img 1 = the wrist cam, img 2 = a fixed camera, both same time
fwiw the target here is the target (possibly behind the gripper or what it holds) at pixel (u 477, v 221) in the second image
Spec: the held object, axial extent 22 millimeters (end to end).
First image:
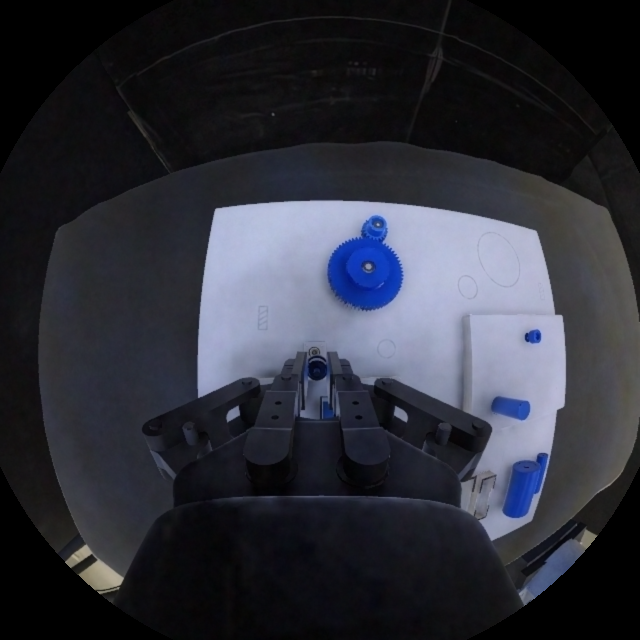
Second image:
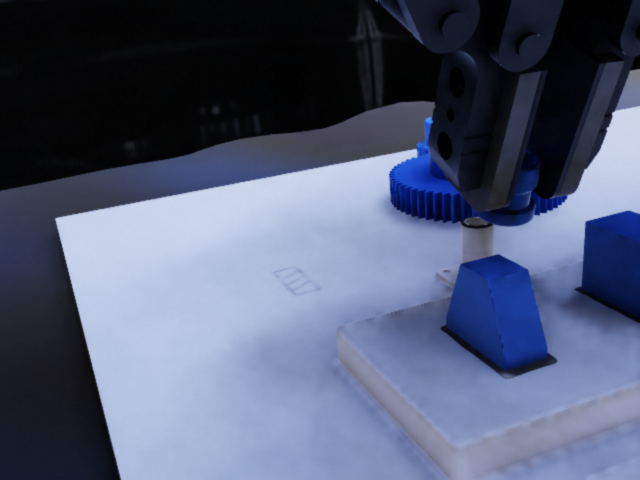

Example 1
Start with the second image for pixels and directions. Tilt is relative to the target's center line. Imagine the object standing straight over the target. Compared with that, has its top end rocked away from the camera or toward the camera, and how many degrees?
Toward the camera, 11 degrees.
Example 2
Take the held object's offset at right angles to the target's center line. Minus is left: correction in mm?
-6.5 mm
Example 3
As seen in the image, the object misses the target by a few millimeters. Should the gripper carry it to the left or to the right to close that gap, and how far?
To the left, 6.5 mm
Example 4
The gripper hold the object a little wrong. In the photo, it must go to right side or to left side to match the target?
Left side
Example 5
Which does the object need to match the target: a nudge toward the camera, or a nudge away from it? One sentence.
It needs a nudge away from the camera.
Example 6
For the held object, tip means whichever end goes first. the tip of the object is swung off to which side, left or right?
left
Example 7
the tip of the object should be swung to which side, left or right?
right
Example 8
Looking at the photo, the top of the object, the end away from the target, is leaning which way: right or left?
right
